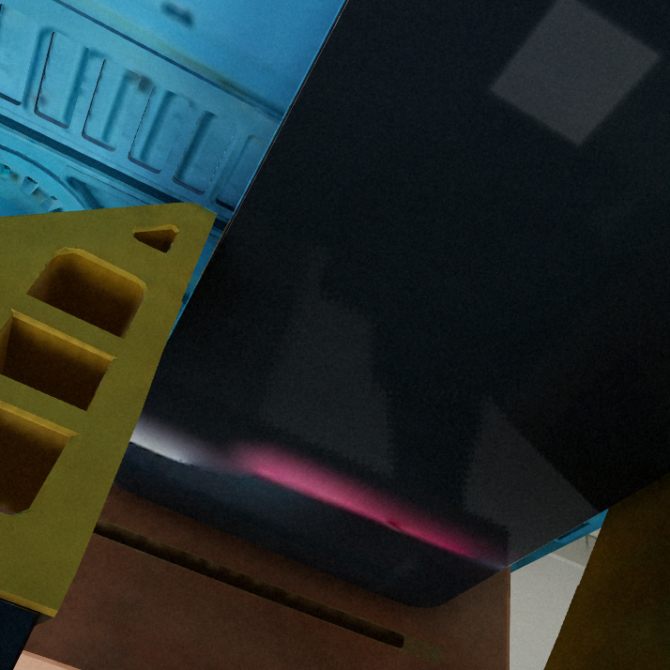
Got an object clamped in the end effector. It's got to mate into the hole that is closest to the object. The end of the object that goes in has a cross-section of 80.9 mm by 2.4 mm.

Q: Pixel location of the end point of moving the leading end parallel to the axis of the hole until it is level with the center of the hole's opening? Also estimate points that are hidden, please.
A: (266, 550)
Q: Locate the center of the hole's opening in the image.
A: (236, 579)
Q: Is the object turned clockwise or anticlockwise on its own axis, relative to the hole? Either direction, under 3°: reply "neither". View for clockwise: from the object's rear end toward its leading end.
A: neither
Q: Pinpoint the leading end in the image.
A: (269, 547)
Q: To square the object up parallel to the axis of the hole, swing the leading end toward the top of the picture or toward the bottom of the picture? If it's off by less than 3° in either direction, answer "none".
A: none
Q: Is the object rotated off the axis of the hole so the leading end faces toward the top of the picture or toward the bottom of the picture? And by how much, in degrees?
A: down, 1°
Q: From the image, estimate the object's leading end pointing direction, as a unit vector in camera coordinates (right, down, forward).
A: [-0.43, 0.57, 0.70]
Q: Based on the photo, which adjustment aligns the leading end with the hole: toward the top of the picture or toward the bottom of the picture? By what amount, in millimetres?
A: down, 7 mm
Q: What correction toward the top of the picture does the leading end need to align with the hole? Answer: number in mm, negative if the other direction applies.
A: -7
